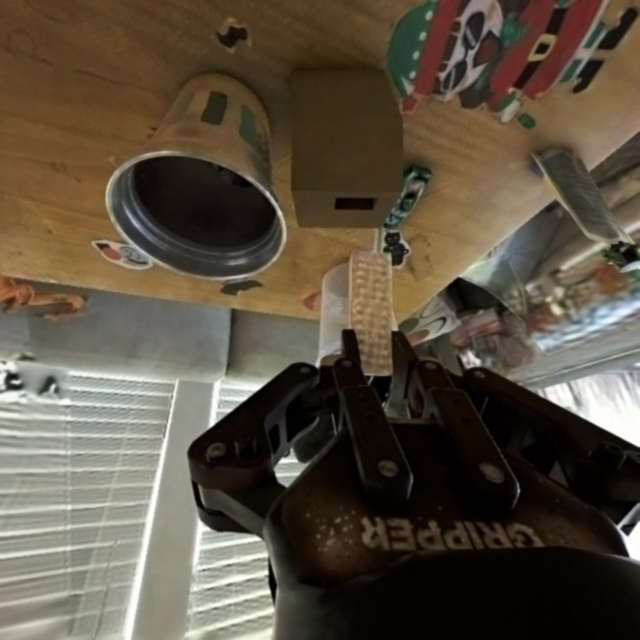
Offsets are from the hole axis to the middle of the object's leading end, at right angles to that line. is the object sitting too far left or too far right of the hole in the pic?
too far right
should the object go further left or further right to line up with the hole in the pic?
further left
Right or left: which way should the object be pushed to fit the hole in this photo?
It should be pushed to the left.
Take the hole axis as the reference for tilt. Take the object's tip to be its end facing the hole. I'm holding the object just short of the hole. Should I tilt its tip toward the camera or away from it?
Toward the camera.
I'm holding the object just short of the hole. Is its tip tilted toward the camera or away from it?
Away from the camera.
